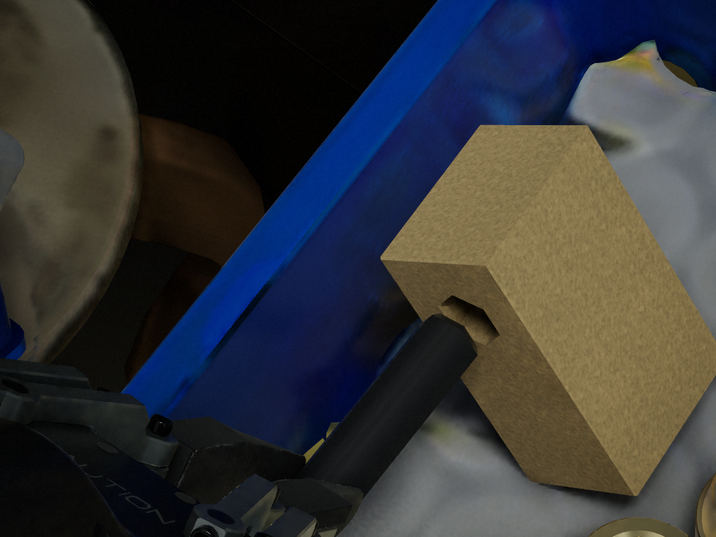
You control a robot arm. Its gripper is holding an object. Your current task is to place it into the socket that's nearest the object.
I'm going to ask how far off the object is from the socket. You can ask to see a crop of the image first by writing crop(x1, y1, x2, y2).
crop(310, 227, 620, 537)
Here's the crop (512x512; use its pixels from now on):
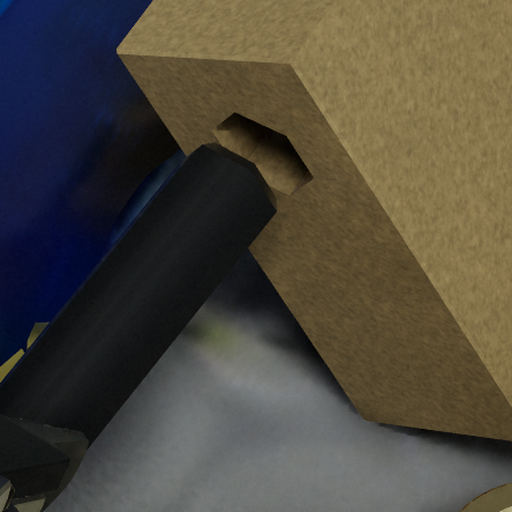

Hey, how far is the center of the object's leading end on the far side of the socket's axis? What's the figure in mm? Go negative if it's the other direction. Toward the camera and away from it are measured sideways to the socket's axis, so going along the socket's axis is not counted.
-1.1

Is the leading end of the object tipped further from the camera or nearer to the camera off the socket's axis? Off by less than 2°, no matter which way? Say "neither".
Nearer

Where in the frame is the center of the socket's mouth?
x=262, y=154

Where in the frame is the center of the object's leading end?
x=237, y=176

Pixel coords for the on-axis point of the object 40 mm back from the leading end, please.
x=78, y=371

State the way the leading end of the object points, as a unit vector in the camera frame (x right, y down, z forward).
[0.58, -0.69, 0.43]

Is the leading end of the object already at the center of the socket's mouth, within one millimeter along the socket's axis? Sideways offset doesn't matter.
No

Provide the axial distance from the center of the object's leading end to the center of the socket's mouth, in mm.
6.1 mm

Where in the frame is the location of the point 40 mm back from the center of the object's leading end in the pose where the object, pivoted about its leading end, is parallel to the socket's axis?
x=92, y=376

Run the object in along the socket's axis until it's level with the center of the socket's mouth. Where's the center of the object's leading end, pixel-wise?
x=258, y=146
